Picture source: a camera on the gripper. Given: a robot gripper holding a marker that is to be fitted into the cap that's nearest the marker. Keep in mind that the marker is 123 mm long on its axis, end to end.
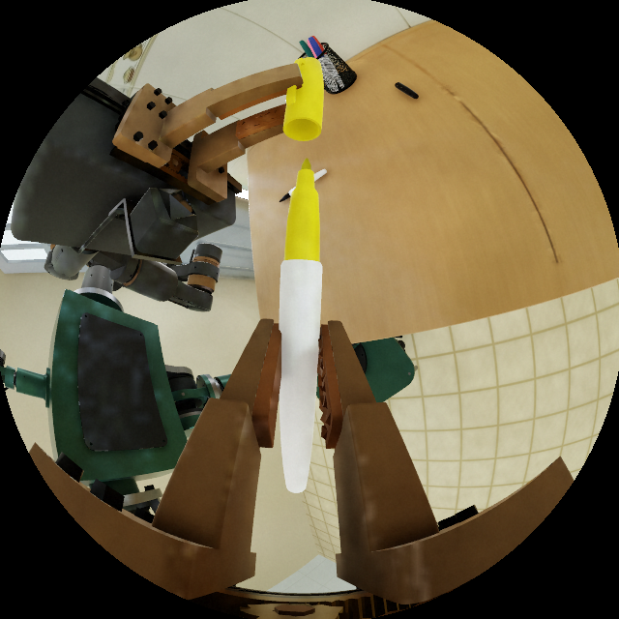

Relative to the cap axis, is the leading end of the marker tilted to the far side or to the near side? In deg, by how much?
1° to the near side

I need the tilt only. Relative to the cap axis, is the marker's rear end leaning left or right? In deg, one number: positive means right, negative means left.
1

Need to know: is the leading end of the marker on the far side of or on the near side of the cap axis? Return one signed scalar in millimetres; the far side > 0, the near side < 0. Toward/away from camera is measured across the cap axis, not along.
2.3

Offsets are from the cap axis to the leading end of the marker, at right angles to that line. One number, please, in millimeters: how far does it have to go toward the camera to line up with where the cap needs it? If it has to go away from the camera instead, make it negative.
+2.3 mm
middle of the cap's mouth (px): (302,129)
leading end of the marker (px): (306,158)
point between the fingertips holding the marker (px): (300,339)
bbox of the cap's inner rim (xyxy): [285, 118, 319, 139]
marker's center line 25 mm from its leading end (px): (303,226)
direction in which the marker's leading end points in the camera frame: [0.04, -1.00, -0.07]
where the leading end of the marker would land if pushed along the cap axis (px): (308,134)
